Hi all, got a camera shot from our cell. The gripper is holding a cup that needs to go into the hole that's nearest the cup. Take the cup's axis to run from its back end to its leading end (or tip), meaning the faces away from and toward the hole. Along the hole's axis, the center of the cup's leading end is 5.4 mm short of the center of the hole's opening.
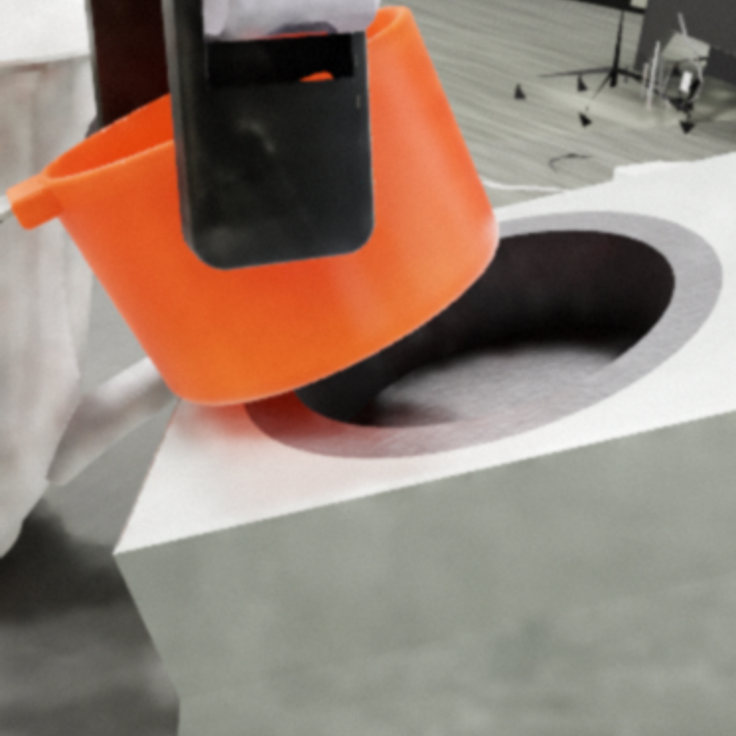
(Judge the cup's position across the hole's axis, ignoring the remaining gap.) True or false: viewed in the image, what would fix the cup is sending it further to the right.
True
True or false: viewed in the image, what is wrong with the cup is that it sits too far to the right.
False
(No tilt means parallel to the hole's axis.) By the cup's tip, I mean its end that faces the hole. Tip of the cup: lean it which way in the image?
Left
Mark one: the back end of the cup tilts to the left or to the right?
left
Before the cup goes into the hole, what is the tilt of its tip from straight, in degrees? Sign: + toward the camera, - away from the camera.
+6.5°
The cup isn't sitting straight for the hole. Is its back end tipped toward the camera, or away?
Away
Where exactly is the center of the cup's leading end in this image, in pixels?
(343, 314)
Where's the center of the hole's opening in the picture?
(482, 318)
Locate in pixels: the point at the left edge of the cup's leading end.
(181, 391)
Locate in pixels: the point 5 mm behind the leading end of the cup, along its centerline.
(327, 284)
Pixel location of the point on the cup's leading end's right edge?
(501, 239)
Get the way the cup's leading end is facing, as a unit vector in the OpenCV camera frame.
[0.38, 0.86, 0.34]
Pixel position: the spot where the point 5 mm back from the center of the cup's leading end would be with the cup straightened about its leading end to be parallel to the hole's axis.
(332, 283)
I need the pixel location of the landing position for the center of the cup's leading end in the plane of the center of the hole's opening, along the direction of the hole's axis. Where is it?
(354, 346)
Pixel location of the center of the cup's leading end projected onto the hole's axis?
(472, 285)
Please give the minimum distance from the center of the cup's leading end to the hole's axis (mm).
18.9 mm
